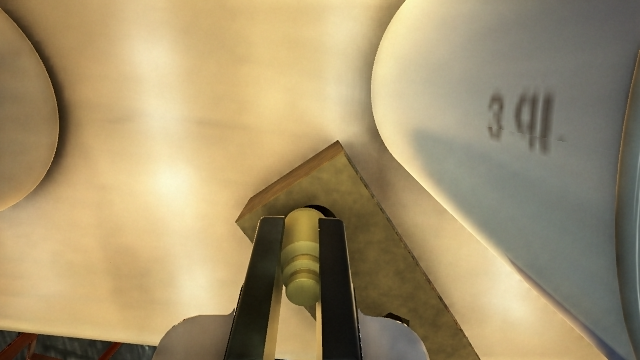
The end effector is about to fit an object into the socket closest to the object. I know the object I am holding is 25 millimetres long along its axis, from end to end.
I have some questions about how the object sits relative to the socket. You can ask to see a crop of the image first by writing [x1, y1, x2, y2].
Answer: [190, 160, 380, 350]
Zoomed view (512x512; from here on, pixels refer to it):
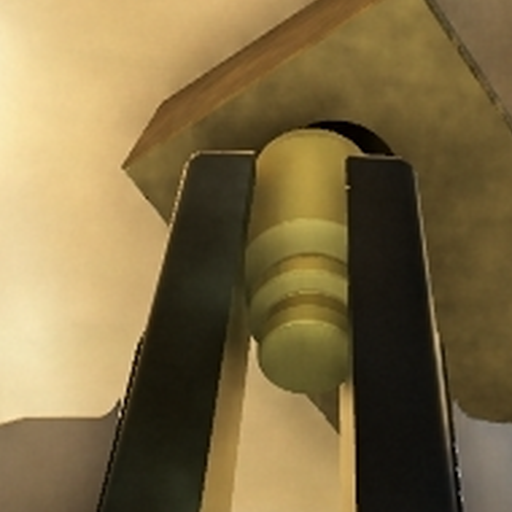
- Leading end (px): (312, 177)
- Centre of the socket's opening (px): (335, 184)
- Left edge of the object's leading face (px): (250, 175)
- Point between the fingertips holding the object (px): (302, 223)
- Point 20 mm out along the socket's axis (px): (333, 280)
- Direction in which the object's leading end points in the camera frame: [-0.01, -0.45, 0.89]
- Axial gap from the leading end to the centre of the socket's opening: 3.1 mm
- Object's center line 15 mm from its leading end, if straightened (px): (307, 246)
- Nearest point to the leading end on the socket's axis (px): (335, 197)
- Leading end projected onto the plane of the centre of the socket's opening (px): (313, 165)
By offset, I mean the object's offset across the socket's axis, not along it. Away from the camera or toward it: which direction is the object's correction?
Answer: Away from the camera.
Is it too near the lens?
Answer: Yes
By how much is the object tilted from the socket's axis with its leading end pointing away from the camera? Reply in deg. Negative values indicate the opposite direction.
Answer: -10
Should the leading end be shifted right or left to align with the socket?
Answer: Right
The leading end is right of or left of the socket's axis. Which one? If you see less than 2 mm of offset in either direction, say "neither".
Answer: Left
